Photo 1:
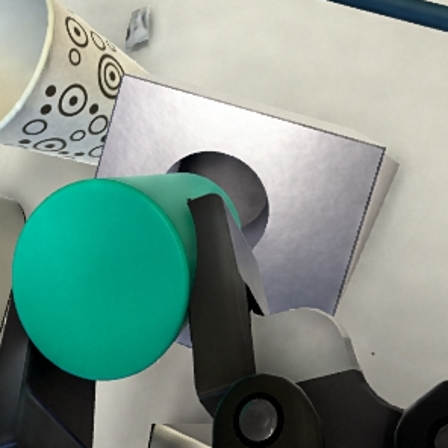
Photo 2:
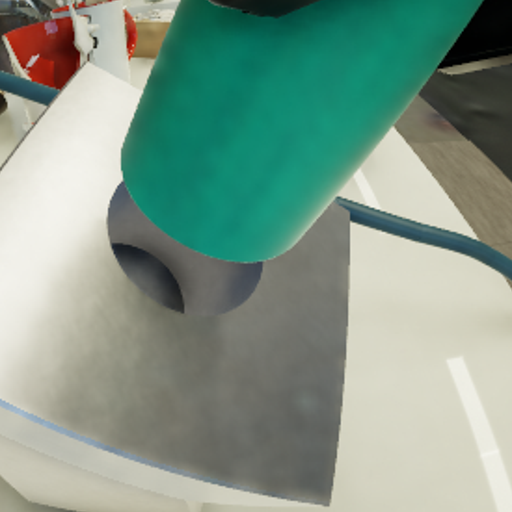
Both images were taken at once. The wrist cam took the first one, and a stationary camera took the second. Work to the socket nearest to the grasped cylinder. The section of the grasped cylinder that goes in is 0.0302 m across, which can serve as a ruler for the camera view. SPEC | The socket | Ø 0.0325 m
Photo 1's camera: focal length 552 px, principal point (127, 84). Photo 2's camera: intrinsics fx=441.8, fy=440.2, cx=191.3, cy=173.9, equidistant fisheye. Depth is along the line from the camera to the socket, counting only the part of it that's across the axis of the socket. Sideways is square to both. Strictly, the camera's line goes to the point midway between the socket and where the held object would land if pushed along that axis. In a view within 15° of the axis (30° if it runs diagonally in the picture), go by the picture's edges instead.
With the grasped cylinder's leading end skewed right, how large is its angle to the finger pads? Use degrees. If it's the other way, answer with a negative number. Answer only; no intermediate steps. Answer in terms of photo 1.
+2

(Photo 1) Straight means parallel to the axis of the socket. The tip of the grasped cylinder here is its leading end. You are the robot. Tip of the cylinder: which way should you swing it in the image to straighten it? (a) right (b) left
b

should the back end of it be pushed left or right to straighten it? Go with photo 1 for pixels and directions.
right

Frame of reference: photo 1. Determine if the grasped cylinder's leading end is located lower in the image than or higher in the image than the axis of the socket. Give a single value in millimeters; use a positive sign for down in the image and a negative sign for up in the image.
+2.5

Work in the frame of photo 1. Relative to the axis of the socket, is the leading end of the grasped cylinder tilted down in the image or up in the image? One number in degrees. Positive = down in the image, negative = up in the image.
+8

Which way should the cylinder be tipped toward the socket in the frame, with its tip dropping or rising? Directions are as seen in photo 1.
rising

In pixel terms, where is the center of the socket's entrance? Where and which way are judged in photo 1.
(210, 207)

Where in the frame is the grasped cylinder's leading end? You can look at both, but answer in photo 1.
(183, 231)

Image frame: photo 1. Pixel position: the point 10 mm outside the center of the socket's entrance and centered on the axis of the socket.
(207, 215)

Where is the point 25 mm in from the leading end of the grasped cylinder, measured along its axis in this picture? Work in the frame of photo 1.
(155, 244)

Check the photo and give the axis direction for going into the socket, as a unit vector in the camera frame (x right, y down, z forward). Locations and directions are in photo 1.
[0.25, -0.01, 0.97]

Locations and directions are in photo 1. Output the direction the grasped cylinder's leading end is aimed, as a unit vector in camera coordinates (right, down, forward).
[0.33, 0.14, 0.93]

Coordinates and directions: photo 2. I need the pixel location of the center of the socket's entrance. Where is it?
(190, 233)

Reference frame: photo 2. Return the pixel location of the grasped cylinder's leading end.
(216, 180)

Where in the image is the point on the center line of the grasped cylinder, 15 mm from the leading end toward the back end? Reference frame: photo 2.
(262, 101)

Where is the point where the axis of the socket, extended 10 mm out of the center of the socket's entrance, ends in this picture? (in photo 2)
(216, 206)

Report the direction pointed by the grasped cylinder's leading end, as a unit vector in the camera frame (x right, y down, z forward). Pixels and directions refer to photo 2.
[-0.36, 0.69, 0.63]

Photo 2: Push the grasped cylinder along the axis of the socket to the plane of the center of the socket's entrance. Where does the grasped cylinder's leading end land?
(165, 238)

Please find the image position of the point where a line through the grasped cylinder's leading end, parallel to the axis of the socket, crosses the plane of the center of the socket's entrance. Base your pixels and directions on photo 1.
(193, 214)
